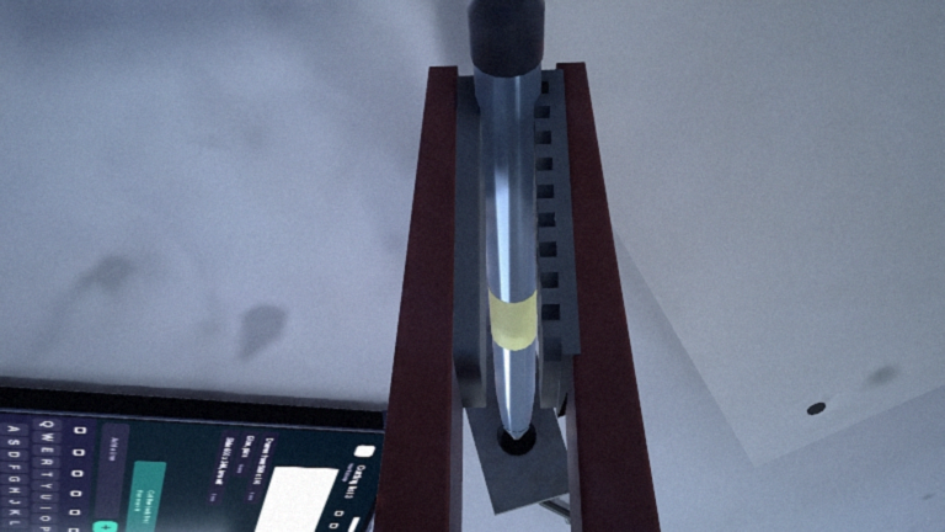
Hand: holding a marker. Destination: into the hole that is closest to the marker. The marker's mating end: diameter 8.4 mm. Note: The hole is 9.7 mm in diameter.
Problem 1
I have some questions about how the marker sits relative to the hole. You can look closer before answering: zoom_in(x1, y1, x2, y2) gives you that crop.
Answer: zoom_in(450, 350, 580, 480)
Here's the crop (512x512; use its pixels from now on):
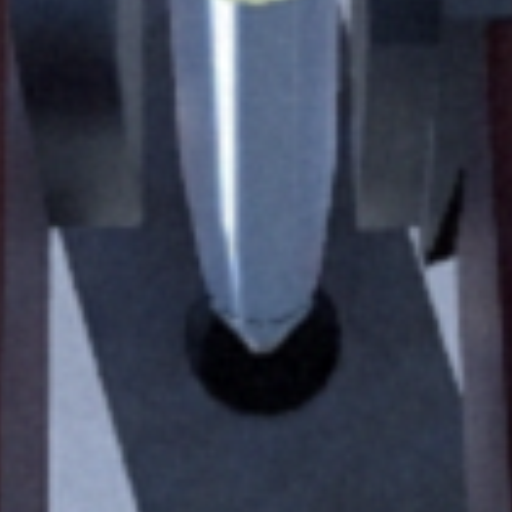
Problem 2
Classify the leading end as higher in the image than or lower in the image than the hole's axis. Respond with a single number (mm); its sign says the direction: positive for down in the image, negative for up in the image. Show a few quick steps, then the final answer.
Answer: Leading end at (262, 336), hole at (262, 336)
Gap along the axis ≈ 2.5 mm
Pushed straight in, it lands at (263, 338)
Its miss has a component of 1.7 px down in the image
Scale that way ≈ 16.16 px/mm
Offset = 1.7 / 16.16 = 0.1 mm
=> 0.1
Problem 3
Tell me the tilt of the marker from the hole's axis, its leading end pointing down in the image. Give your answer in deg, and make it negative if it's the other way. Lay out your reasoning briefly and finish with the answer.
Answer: Leading end at (262, 336)
30 mm back along its center line: (257, 119)
If it were straight, that would be at (255, 305)
The difference has a component of 188.5 px up in the image
At about 18.69 px/mm, that's 188.5 / 18.69 = 10.1 mm
Its tail end leans asin(10.1 / 30) = 20° that way, so its leading end points down in the image
=> 20
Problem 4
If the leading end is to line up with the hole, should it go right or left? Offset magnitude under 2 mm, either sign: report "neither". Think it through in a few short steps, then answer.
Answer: Leading end at (262, 336), hole at (262, 336)
Gap along the axis ≈ 2.5 mm
Pushed straight in, it lands at (263, 338)
Its miss has a component of 0.9 px right
Scale that way ≈ 16.02 px/mm
Offset = 0.9 / 16.02 = 0.1 mm
=> neither
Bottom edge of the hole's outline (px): (263, 416)
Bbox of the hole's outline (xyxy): [183, 257, 341, 416]
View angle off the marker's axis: 23 degrees
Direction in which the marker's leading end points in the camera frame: [0.05, 0.56, 0.82]
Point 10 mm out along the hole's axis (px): (260, 327)
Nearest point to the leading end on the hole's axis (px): (261, 334)
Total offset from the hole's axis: 0.1 mm
